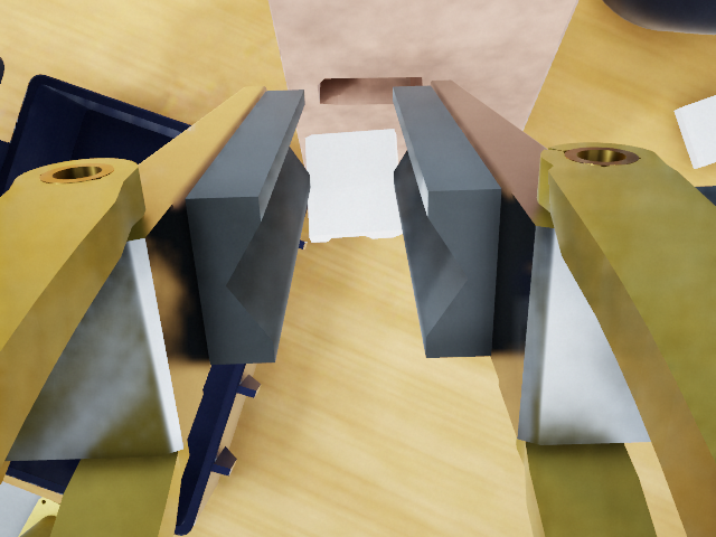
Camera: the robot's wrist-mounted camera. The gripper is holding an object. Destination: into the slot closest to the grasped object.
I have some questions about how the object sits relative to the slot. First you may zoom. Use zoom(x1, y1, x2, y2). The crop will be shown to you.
zoom(190, 0, 520, 330)
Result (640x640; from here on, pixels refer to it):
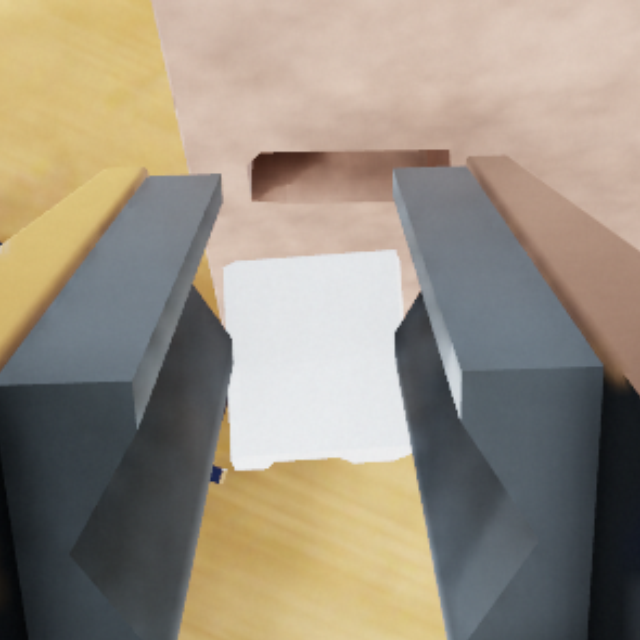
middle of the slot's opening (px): (349, 177)
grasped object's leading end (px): (311, 266)
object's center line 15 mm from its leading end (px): (319, 396)
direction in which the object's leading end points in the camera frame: [-0.06, -0.98, 0.20]
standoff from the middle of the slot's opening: 15 mm
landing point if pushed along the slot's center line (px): (312, 150)

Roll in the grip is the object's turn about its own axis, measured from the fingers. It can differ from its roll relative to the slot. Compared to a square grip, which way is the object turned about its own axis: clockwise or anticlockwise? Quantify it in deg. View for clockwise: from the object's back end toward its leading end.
2° anticlockwise

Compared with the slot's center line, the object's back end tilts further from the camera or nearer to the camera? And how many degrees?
7° further

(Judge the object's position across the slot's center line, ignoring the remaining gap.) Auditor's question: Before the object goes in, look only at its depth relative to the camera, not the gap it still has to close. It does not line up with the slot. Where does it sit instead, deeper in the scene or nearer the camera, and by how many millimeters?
Nearer the camera, 6 mm
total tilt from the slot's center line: 7°
